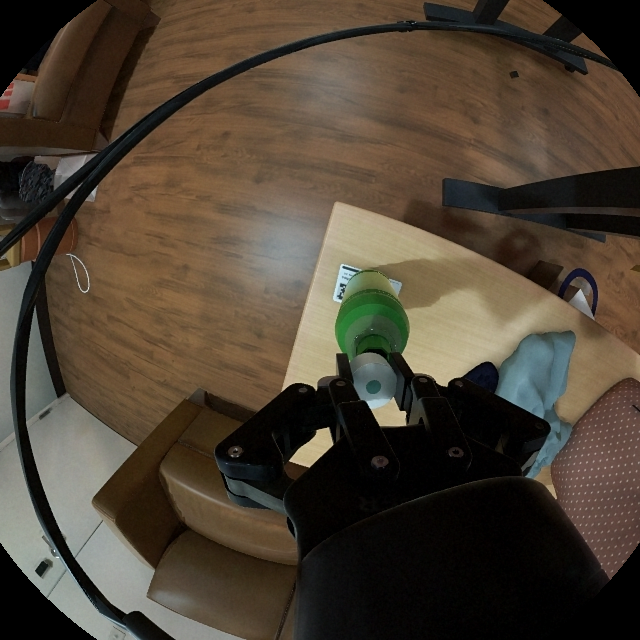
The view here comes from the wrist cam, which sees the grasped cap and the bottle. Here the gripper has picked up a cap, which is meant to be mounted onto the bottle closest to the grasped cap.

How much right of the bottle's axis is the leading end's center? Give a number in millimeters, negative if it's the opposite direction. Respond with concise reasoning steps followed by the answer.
Leading end at (367, 373), bottle at (374, 362)
Gap along the axis ≈ 5.9 mm
Pushed straight on, it lands at (367, 369)
Its miss has a component of 7.1 px left
Scale that way ≈ 1.49 px/mm
Offset = 7.1 / 1.49 = 4.8 mm
Final answer: -4.8
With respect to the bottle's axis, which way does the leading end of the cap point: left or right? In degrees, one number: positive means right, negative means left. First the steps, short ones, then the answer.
Leading end at (367, 373)
20 mm back along its center line: (373, 386)
If it were straight, that would be at (367, 391)
The difference has a component of 5.9 px right
At about 1.7 px/mm, that's 5.9 / 1.7 = 3.5 mm
Its tail end leans asin(3.5 / 20) = 10° that way, so its leading end points left
Final answer: -10
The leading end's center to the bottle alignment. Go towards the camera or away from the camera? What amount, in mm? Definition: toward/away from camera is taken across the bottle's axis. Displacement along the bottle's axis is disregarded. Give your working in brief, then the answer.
Leading end at (367, 373), bottle at (374, 362)
Gap along the axis ≈ 5.9 mm
Pushed straight on, it lands at (367, 369)
Its miss has a component of 6.4 px away from the camera
Scale that way ≈ 1.31 px/mm
Offset = 6.4 / 1.31 = 4.9 mm
Final answer: 4.9 mm towards
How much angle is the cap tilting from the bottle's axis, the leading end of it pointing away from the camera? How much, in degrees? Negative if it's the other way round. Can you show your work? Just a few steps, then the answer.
Leading end at (367, 373)
20 mm back along its center line: (373, 386)
If it were straight, that would be at (367, 391)
The difference has a component of 3.8 px towards the camera
At about 1.4 px/mm, that's 3.8 / 1.4 = 2.7 mm
Its tail end leans asin(2.7 / 20) = 8° that way, so its leading end points away from the camera
Final answer: 8
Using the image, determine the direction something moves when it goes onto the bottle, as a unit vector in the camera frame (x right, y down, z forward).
[0.15, -0.33, 0.93]
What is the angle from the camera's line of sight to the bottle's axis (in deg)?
28
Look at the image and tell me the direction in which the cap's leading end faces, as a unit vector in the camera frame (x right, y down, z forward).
[0.00, -0.19, 0.98]
